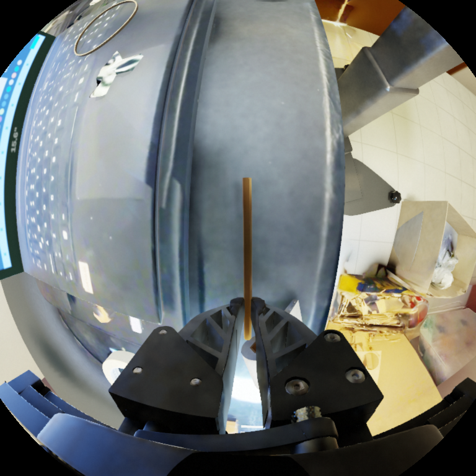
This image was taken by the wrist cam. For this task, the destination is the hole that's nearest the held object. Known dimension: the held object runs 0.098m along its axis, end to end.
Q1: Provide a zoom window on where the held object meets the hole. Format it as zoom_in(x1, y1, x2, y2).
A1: zoom_in(200, 300, 300, 400)
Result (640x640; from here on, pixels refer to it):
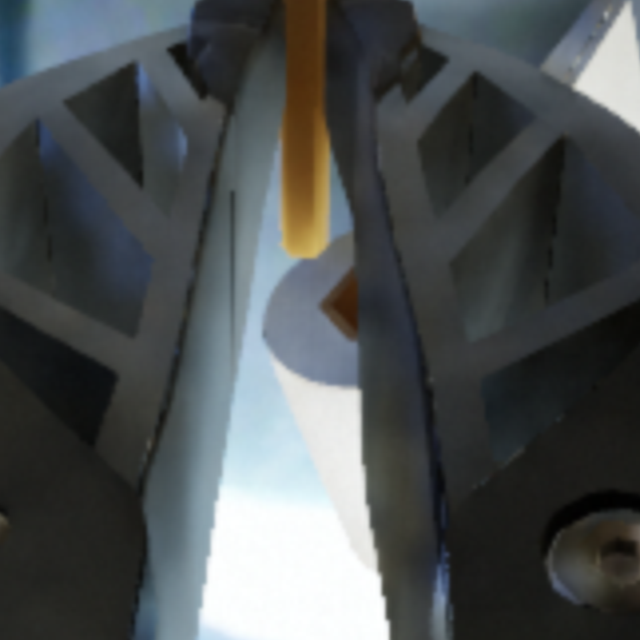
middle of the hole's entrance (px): [384, 298]
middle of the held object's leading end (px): [304, 245]
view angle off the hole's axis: 48°
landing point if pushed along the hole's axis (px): [311, 264]
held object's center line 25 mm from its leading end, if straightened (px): [235, 49]
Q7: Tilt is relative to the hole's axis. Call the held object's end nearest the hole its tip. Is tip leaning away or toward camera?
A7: away
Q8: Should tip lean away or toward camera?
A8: toward
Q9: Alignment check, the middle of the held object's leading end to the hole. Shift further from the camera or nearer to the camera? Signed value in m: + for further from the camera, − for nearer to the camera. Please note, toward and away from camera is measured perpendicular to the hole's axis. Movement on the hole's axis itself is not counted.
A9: -0.0089
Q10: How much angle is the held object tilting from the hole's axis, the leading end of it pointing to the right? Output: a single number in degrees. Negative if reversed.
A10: -15
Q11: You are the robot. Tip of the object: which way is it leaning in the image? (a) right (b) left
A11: b
